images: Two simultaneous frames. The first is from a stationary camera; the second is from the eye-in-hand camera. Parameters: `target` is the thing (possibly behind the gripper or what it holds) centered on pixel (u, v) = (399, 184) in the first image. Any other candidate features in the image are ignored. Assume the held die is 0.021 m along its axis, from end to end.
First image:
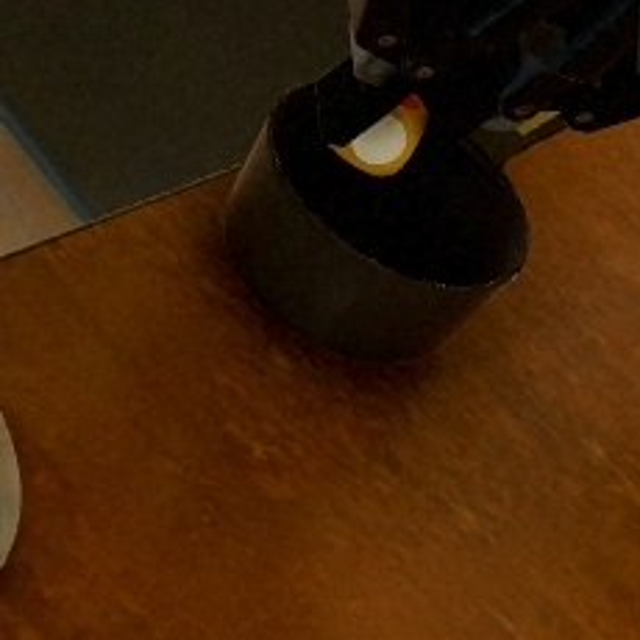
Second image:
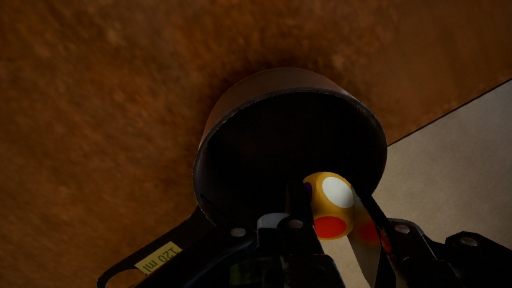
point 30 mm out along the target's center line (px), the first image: (453, 109)
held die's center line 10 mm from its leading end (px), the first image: (375, 126)
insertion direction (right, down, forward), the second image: [-0.10, -0.52, 0.85]
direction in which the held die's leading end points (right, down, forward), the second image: [0.03, -0.69, 0.73]
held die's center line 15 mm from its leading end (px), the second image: (326, 214)
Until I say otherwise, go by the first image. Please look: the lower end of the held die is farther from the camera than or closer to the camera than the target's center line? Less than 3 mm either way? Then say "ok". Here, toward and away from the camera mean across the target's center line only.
closer
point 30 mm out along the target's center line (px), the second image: (305, 221)
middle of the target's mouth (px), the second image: (291, 174)
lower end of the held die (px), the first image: (356, 155)
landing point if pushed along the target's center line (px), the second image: (321, 183)
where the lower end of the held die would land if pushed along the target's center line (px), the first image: (351, 161)
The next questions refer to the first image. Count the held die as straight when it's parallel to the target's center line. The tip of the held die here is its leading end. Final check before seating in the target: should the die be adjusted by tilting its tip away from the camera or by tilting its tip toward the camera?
It should be adjusted by tilting its tip 13.8° away from the camera.
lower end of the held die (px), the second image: (322, 186)
